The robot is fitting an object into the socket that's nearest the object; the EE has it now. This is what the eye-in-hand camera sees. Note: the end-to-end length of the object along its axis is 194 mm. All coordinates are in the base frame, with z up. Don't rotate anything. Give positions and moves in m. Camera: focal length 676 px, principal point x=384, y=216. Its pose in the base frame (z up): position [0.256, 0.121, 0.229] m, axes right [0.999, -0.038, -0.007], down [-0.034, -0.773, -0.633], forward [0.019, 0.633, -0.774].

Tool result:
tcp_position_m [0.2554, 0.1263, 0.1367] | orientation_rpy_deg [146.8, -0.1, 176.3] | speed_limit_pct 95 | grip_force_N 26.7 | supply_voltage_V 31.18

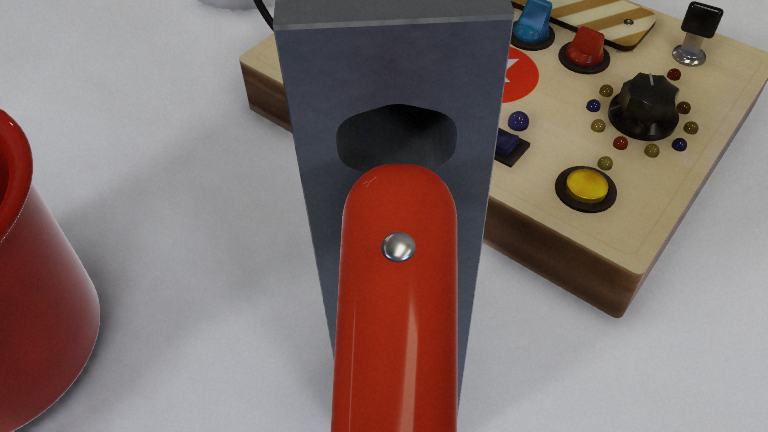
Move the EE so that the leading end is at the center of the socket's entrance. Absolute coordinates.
[0.2550, 0.1330, 0.1363]
